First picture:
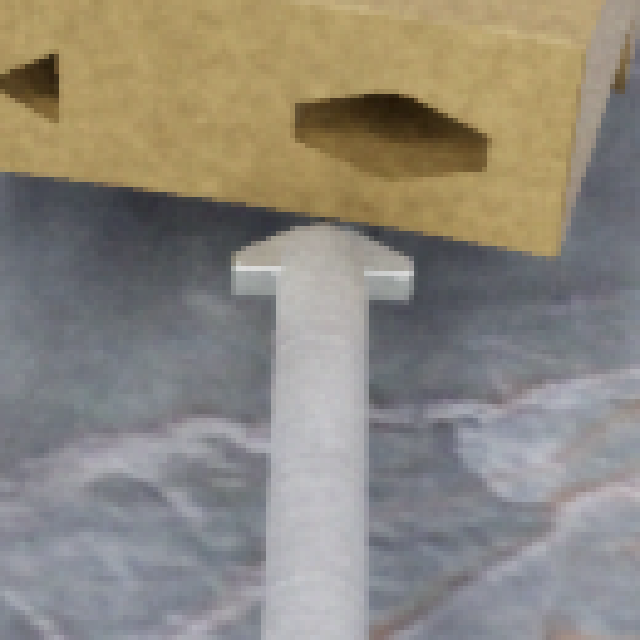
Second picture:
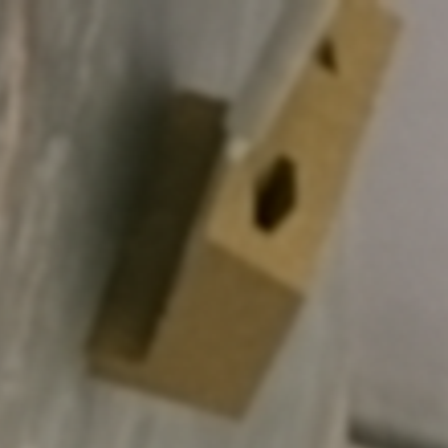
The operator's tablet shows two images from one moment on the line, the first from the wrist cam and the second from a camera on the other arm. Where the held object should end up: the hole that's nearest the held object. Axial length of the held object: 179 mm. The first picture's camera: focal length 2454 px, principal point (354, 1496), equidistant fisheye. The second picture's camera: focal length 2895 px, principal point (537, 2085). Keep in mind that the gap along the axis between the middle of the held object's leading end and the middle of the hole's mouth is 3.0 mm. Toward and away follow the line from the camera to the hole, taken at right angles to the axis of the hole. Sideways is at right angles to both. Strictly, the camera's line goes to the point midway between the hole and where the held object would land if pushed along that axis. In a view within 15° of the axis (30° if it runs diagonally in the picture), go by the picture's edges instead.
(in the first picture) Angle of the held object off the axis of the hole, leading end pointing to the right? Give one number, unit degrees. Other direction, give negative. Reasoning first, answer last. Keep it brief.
Leading end at (322, 239)
30 mm back along its center line: (317, 471)
If it were straight, that would be at (226, 467)
The difference has a component of 86.1 px to the right
At about 13.9 px/mm, that's 86.1 / 13.9 = 6.2 mm
Its tail end leans asin(6.2 / 30) = 12° that way, so its leading end points to the left
Answer: -12
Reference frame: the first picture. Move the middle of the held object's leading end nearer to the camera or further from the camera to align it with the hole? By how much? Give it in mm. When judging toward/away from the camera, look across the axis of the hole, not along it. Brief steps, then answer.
The first picture: leading end at (322, 239), hole at (390, 136)
The second picture: leading end at (240, 134), hole at (274, 194)
Let g be the gap along the axis, d the offset away from the first picture's camera, and s the offset to the right in the first picture
s ≈ -1.7 mm
In the first picture it looks 10.0 mm out along the axis: 0.56 g + 0.83 d + 0.01 s = 10.0
In the second picture it looks -9.6 mm across the axis (right is positive): -0.98 d - 0.17 s = -9.6
Solving: g = 2.9 mm, d = 10.1 mm
Answer: nearer, 10.1 mm
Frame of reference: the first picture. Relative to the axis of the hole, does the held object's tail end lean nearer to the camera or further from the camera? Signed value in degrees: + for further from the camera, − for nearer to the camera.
-4
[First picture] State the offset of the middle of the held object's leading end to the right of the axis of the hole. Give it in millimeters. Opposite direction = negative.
-1.7
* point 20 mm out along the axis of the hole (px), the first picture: (331, 275)
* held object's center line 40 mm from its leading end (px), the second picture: (294, 33)
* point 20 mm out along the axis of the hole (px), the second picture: (308, 123)
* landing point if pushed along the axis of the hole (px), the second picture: (235, 145)
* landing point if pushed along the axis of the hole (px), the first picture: (331, 219)
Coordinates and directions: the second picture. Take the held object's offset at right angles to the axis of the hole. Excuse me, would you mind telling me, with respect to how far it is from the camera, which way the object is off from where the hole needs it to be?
Too far from the camera
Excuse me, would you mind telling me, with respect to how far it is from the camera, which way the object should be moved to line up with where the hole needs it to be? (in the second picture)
Nearer the camera
